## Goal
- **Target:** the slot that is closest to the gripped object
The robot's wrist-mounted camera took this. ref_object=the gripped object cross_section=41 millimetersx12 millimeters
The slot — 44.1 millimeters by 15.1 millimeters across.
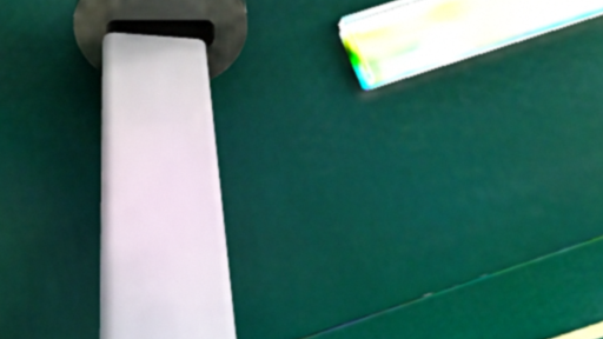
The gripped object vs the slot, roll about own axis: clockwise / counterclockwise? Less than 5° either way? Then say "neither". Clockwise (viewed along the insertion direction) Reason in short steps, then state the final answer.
Across its leading end, its midline runs from (102, 43) to (204, 50)
Matched to the slot, that would run from (103, 48) to (205, 44)
So it's rolled about 9° clockwise
Answer: clockwise
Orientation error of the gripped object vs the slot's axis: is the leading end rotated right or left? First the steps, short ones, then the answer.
Leading end at (154, 46)
50 mm back along its center line: (159, 150)
If it were straight, that would be at (151, 148)
The difference has a component of 7.8 px right
At about 2.79 px/mm, that's 7.8 / 2.79 = 2.8 mm
Its back end leans asin(2.8 / 50) = 3° that way, so its leading end points left
Answer: left
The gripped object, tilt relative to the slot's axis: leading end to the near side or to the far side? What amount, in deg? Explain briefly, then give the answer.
If it were straight, the gripped object would be seen about 45° from end-on
It's seen about 46° from end-on
Its back end leans 46 - 45 = 1° to the far side, so its leading end points to the near side
Answer: near side, 1°
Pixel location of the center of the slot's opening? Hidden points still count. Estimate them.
(160, 34)
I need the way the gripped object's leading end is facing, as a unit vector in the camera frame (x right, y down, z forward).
[-0.05, -0.87, 0.49]
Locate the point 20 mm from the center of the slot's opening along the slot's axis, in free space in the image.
(159, 70)
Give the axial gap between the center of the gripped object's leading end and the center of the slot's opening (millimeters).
7.5 mm
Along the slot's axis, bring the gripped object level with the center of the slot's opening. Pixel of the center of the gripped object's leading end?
(154, 33)
